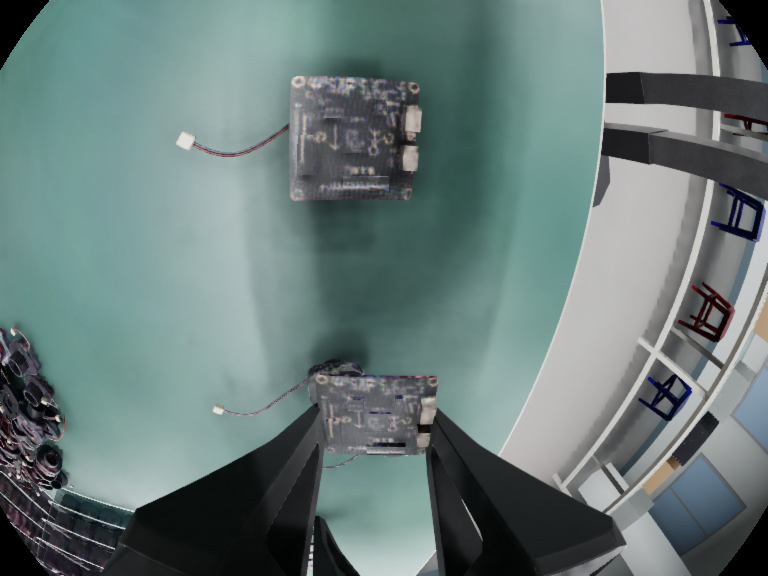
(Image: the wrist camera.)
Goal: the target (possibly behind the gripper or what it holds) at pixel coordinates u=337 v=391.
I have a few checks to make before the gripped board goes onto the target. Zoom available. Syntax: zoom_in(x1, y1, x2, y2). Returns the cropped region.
zoom_in(250, 240, 520, 510)
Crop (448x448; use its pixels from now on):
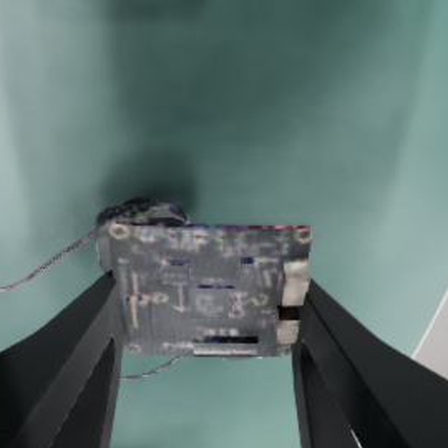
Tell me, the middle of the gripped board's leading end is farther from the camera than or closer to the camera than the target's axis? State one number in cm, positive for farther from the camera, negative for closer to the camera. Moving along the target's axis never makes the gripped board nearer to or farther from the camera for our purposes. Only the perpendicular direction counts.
-1.2
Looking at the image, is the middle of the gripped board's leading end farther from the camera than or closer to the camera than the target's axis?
closer
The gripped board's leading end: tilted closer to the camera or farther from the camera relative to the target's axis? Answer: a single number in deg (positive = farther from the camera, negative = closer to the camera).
7
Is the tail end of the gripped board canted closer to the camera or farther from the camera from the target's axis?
closer
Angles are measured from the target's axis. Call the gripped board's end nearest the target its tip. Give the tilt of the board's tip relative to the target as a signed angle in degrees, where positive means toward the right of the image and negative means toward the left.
+11°
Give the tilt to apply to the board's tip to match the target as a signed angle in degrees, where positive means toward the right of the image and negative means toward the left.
-11°
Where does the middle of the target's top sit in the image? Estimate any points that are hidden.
(144,251)
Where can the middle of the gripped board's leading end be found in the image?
(208,294)
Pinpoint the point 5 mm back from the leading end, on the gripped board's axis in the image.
(208,311)
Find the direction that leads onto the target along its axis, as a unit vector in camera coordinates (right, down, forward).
[-0.22, -0.43, 0.87]
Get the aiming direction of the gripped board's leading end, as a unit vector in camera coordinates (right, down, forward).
[-0.01, -0.35, 0.94]
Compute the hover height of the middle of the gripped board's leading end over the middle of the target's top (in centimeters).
2.8
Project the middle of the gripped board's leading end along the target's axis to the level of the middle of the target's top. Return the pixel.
(186,208)
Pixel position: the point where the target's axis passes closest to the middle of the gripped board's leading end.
(158,337)
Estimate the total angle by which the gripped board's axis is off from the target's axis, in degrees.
13
